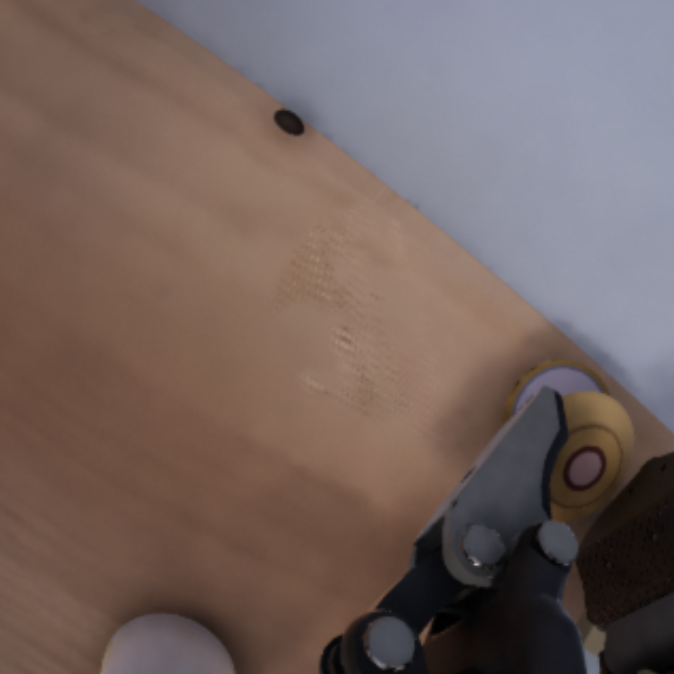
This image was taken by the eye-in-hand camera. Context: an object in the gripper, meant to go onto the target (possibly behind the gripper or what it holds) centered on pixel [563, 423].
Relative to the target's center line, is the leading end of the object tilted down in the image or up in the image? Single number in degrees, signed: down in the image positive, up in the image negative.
-16

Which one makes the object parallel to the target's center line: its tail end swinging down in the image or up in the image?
Up

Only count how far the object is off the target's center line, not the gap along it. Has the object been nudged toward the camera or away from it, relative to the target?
Toward it

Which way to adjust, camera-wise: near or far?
Far.

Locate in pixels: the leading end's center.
[574, 459]

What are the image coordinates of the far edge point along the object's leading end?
[628, 468]

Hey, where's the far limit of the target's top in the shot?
[613, 434]

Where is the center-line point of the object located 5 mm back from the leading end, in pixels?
[584, 467]

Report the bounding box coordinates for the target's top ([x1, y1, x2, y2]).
[505, 360, 614, 487]

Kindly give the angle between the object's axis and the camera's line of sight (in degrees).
40°

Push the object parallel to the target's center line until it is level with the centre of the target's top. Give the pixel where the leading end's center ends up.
[537, 450]

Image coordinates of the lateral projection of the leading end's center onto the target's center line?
[602, 429]

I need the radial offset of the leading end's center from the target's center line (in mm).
11.5 mm
